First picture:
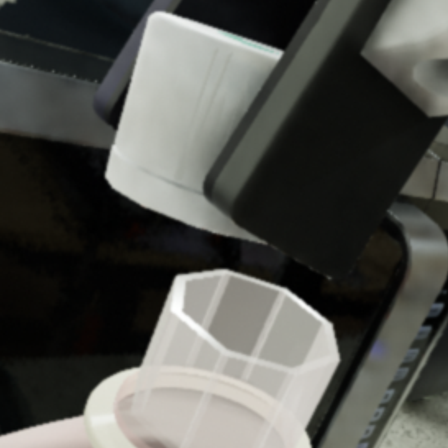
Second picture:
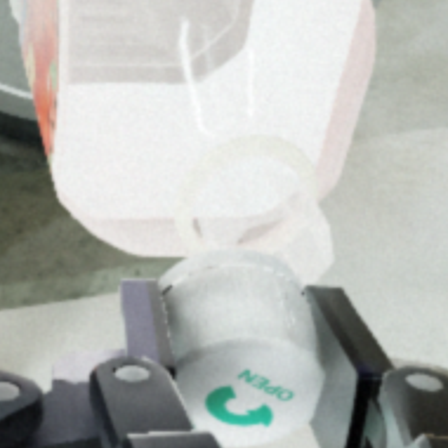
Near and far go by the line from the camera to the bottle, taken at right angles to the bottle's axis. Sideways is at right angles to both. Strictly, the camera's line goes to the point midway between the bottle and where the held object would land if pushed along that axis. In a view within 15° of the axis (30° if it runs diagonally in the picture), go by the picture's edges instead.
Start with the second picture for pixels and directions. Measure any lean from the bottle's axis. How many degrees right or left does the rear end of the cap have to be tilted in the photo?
8.0° right.
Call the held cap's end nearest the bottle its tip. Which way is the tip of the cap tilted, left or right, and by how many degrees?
Right, 8.0 degrees
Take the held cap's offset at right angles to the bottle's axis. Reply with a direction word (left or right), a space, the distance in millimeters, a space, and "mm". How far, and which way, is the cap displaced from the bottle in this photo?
left 13 mm
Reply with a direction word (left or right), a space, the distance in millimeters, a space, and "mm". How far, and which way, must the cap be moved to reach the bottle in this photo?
right 13 mm
